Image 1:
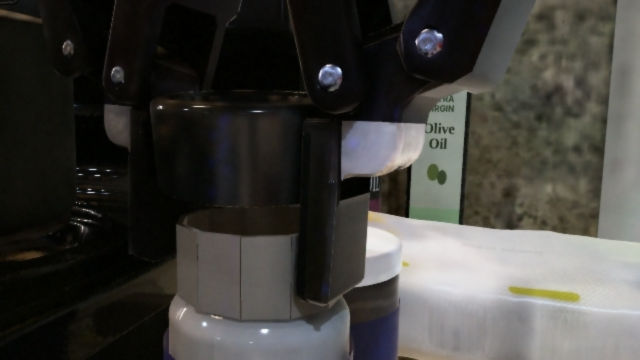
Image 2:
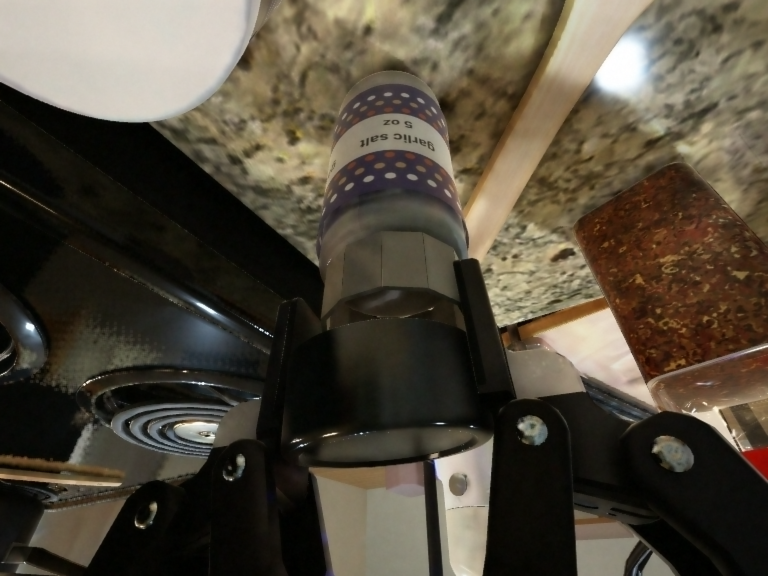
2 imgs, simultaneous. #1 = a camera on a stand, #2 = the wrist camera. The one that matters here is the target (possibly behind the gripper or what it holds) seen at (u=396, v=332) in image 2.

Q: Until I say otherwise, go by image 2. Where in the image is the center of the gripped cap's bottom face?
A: (384, 359)
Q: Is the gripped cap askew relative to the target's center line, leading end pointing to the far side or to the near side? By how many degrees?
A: 6 degrees to the near side
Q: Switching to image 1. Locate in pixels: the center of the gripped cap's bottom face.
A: (255, 184)
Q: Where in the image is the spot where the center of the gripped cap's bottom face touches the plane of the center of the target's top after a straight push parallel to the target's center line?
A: (255, 216)
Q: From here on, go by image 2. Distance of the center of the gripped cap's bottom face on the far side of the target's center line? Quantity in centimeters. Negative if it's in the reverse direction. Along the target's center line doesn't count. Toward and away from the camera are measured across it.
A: -0.05
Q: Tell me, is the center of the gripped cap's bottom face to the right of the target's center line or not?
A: No
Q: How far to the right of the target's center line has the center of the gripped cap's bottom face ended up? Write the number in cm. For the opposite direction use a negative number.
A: -0.32
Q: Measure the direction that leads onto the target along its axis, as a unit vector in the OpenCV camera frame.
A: [-0.01, -0.78, 0.62]
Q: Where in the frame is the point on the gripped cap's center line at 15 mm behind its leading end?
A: (388, 422)
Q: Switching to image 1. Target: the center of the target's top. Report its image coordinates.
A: (261, 218)
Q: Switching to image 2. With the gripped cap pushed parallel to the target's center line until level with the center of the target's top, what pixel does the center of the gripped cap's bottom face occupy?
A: (384, 331)
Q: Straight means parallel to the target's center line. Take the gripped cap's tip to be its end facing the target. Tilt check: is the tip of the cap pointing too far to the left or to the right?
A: left
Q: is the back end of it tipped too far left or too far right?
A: right
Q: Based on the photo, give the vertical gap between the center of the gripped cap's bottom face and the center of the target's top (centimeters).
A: 0.77
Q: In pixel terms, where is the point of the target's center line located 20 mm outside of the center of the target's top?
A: (399, 409)
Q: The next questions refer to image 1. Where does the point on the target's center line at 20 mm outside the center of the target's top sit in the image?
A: (262, 133)
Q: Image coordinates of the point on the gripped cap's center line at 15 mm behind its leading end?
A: (252, 122)
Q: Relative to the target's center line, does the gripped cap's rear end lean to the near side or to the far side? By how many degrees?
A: 6 degrees to the near side
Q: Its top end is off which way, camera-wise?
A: Toward the camera.
